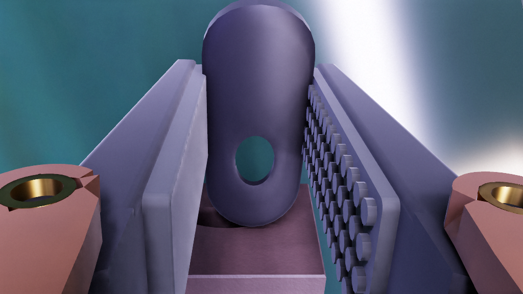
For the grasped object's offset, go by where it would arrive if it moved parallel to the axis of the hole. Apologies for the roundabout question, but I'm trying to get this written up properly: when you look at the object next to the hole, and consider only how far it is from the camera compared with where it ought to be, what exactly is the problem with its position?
It's too close to the camera
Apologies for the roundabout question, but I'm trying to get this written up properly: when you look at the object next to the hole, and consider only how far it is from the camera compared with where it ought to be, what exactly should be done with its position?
Move it farther from the camera
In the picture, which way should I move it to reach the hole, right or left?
left
